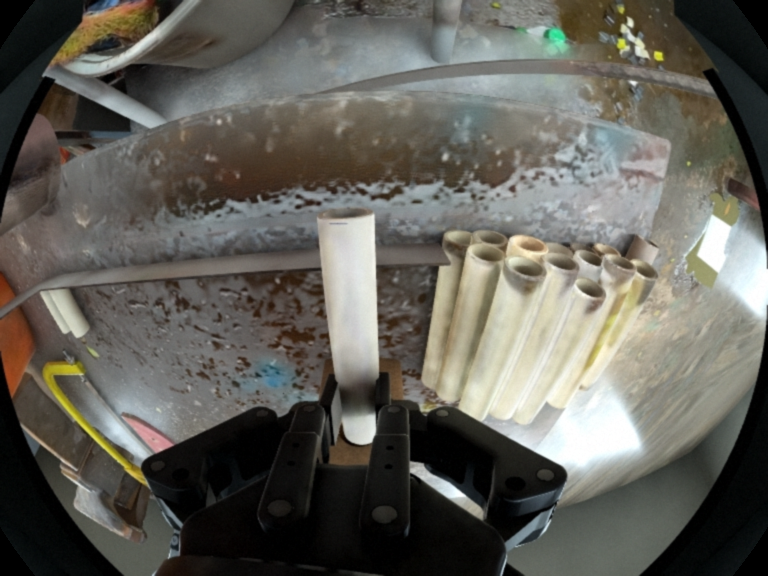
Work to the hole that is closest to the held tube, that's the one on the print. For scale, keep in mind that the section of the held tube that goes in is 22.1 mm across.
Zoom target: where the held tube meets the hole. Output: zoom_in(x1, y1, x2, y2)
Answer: zoom_in(230, 330, 440, 540)
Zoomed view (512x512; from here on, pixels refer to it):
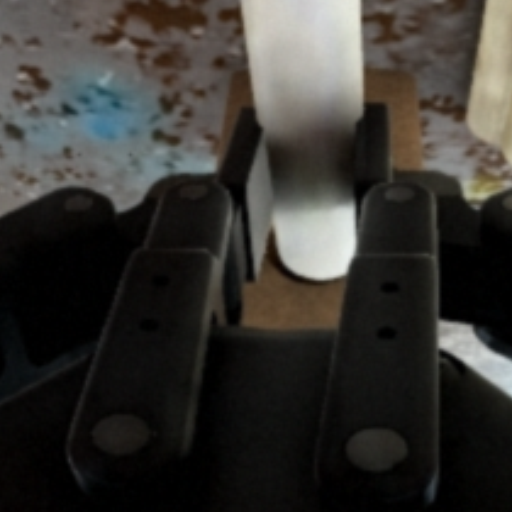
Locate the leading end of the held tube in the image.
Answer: (323, 245)
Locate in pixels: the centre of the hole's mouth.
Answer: (314, 235)
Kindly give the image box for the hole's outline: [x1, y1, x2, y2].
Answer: [262, 187, 367, 284]
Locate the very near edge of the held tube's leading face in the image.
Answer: (326, 280)
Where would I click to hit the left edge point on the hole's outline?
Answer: (261, 238)
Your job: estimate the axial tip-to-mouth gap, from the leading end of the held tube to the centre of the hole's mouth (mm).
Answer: 8 mm
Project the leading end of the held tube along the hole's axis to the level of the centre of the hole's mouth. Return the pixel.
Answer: (323, 253)
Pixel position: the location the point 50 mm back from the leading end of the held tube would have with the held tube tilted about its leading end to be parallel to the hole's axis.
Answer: (316, 166)
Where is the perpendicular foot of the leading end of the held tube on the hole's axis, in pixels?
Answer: (313, 225)
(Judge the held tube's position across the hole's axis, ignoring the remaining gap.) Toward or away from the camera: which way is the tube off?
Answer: Toward the camera
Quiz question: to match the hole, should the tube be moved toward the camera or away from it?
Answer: Away from it
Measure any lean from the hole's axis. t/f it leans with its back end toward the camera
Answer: false
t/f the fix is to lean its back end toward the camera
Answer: true
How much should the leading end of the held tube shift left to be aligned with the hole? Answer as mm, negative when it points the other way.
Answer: 2
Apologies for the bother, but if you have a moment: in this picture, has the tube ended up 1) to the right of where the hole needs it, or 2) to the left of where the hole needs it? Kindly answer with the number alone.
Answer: 1
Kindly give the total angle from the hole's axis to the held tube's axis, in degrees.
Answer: 20.8°
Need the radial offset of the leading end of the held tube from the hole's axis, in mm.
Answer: 6 mm
